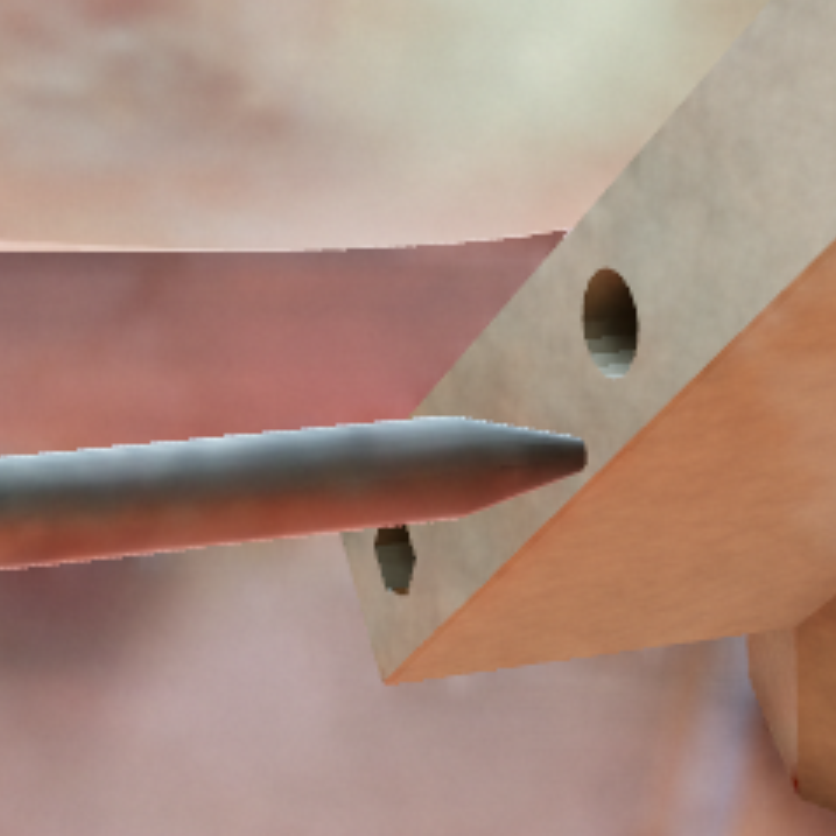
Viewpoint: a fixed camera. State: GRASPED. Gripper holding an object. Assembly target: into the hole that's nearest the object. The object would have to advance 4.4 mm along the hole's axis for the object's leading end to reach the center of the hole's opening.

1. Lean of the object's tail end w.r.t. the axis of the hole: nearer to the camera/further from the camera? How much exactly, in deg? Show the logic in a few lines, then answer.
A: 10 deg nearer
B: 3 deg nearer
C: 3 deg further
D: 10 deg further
Leading end at [578, 454]
30 mm back along its center line: [77, 500]
If it were straight, that would be at [66, 512]
The difference has a component of 11.3 px nearer to the camera
At about 6.73 px/mm, that's 11.3 / 6.73 = 1.7 mm
Its tail end leans asin(1.7 / 30) = 3° that way, so its leading end points further from the camera
Answer: B

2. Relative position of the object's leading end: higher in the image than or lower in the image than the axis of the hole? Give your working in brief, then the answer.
Leading end at [578, 454], hole at [609, 323]
Gap along the axis ≈ 4.4 mm
Pushed straight in, it lands at [647, 447]
Its miss has a component of 127.0 px toward the bottom of the picture
Scale that way ≈ 17.85 px/mm
Offset = 127.0 / 17.85 = 7.1 mm
Answer: Lower

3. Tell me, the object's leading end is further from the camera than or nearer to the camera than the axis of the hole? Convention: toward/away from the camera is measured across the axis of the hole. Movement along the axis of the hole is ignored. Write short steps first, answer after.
Leading end at [578, 454], hole at [609, 323]
Gap along the axis ≈ 4.4 mm
Pushed straight in, it lands at [647, 447]
Its miss has a component of 24.6 px nearer to the camera
Scale that way ≈ 8.93 px/mm
Offset = 24.6 / 8.93 = 2.8 mm
Answer: Nearer

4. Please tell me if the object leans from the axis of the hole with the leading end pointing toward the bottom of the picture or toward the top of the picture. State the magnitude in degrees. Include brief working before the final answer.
Leading end at [578, 454]
30 mm back along its center line: [77, 500]
If it were straight, that would be at [66, 512]
The difference has a component of 11.0 px toward the top of the picture
At about 19.67 px/mm, that's 11.0 / 19.67 = 0.6 mm
Its tail end leans asin(0.6 / 30) = 1° that way, so its leading end points toward the bottom of the picture
Answer: Down, 1 deg
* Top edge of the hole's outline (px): [604, 267]
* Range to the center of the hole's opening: 18.3 cm
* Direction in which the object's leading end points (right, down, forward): [0.88, -0.07, 0.48]
